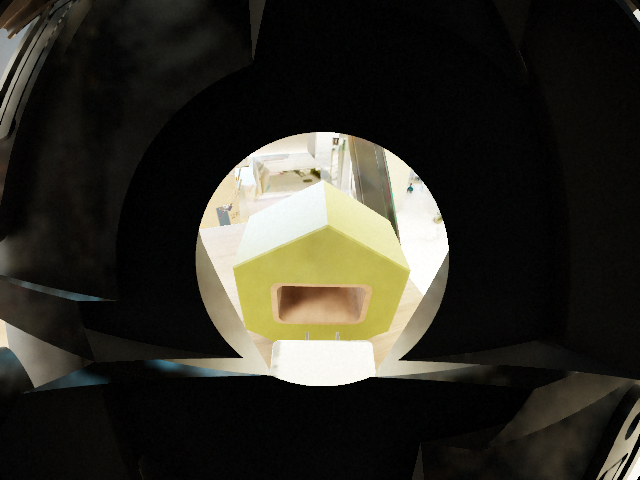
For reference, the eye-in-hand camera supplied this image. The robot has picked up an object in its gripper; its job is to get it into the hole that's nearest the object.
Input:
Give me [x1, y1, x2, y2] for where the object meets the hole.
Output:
[220, 240, 400, 420]
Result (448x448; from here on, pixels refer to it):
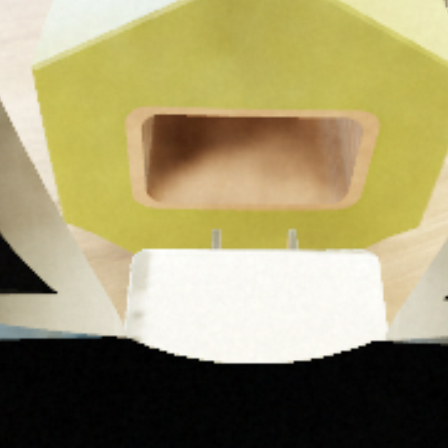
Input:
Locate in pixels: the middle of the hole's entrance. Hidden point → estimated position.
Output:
[250, 164]
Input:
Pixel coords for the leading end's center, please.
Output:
[254, 237]
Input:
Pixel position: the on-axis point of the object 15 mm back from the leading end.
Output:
[255, 317]
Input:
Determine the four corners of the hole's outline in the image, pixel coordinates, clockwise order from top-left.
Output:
[139, 113], [366, 117], [345, 205], [146, 202]
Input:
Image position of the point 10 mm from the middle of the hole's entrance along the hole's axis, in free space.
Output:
[252, 206]
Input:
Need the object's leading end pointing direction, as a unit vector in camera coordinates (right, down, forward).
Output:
[-0.01, -0.63, 0.78]
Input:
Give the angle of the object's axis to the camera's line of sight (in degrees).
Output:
58.9
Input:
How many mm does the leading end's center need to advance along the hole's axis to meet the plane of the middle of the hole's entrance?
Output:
16 mm
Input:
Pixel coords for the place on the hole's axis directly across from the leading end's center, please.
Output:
[253, 236]
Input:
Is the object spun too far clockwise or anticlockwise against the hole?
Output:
anticlockwise
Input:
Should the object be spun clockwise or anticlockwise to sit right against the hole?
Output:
clockwise
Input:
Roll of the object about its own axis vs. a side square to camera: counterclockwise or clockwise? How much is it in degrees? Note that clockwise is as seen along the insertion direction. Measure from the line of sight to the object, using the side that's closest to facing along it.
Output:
1.7° clockwise
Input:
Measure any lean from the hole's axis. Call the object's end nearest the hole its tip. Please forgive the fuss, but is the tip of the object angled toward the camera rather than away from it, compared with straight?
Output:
Yes
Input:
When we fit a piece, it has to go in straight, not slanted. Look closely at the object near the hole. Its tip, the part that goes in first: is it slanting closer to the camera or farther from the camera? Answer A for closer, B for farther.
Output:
A
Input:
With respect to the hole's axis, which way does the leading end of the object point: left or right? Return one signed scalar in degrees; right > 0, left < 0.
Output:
+1.3
